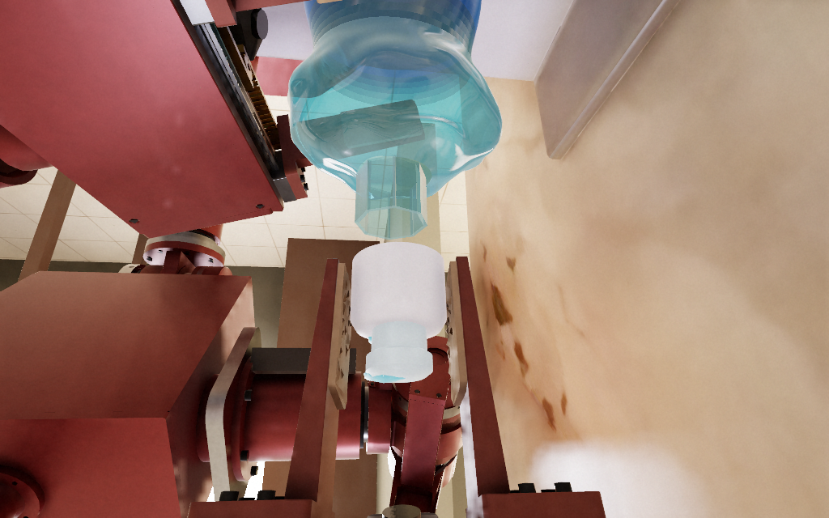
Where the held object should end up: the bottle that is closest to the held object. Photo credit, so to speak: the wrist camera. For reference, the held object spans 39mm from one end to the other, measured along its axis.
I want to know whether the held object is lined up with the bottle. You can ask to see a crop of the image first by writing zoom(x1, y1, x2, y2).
zoom(270, 140, 560, 430)
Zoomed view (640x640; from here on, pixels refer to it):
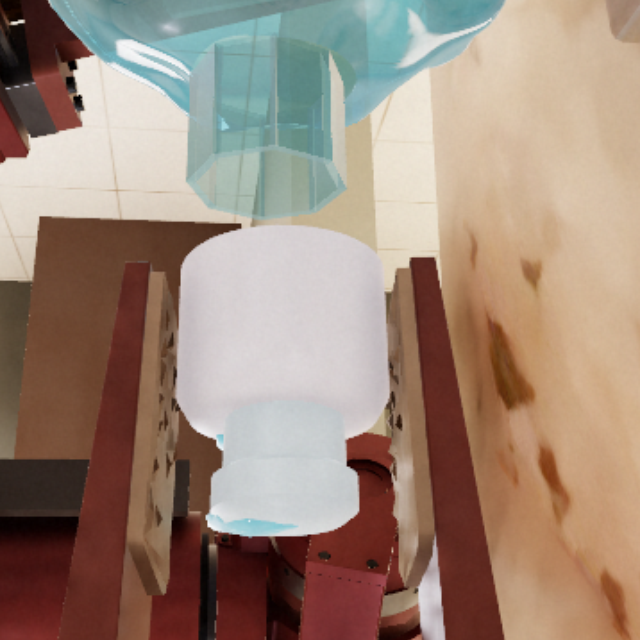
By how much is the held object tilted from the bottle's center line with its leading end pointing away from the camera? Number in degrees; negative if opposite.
4
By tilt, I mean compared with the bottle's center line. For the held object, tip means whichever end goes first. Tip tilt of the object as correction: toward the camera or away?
As correction, the tip should be tilted 4° toward the camera.
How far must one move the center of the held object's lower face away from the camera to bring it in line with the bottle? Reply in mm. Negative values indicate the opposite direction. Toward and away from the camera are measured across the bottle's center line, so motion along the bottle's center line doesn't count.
0.2
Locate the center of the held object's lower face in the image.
(282, 275)
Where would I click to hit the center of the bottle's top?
(267, 185)
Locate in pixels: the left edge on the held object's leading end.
(181, 275)
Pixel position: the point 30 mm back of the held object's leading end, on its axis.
(283, 467)
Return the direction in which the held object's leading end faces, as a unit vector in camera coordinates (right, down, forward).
[-0.02, -0.88, 0.47]
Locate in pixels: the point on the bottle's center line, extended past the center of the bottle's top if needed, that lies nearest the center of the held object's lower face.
(267, 276)
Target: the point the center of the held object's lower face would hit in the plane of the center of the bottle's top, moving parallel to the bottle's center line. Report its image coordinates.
(282, 184)
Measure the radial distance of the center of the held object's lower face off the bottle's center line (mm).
2.4 mm
